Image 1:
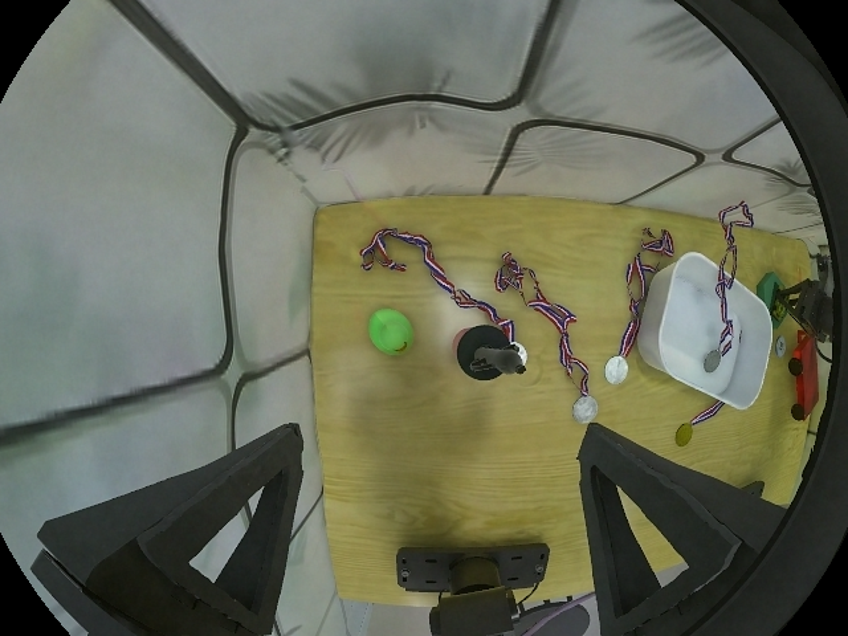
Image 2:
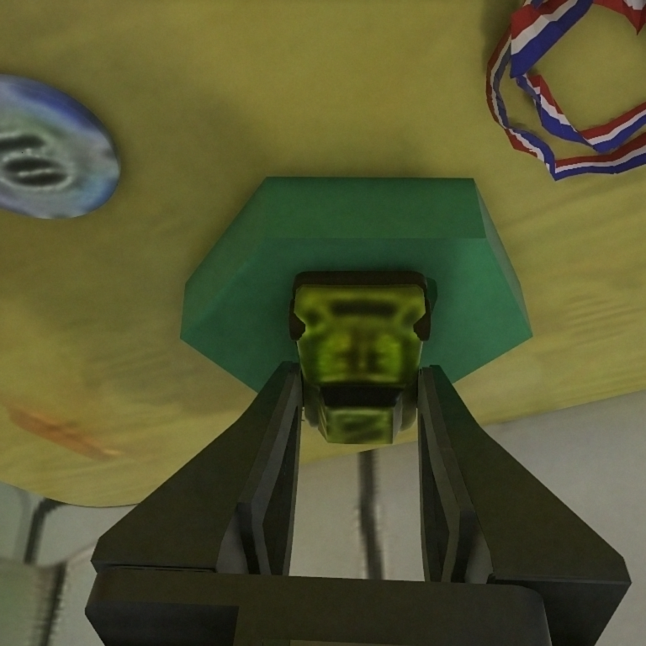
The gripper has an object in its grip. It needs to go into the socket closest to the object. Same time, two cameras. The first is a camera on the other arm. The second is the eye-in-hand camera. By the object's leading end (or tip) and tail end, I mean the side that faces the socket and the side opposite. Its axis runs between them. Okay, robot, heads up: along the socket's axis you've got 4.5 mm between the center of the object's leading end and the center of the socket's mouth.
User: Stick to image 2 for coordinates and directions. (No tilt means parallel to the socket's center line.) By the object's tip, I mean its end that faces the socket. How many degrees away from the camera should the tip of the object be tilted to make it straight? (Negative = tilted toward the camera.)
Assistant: -8°
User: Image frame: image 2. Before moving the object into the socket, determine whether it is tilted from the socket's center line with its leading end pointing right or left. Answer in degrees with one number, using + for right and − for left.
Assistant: 4
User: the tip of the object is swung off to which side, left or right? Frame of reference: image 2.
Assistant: right
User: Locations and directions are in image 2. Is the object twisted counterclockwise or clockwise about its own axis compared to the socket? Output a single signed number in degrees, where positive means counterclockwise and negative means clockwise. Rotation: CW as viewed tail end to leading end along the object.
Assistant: 6
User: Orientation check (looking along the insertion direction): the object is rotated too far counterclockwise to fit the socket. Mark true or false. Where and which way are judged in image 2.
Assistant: True
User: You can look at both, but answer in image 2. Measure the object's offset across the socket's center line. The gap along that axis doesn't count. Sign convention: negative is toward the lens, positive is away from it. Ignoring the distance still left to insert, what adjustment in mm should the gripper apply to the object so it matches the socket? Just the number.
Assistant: 6.3
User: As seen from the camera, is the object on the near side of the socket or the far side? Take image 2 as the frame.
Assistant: near
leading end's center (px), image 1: (777, 303)
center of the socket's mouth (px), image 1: (776, 300)
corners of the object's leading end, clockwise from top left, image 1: (777, 284), (784, 292), (777, 322), (770, 314)
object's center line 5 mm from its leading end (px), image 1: (779, 303)
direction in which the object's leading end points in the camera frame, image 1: [0.04, -0.11, 0.99]
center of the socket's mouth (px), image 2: (359, 339)
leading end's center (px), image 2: (360, 341)
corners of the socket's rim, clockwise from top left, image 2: (295, 277), (444, 276), (406, 386), (294, 387)
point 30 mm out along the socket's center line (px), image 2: (366, 438)
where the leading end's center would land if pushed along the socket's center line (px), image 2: (359, 327)
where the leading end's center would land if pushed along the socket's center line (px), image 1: (776, 303)
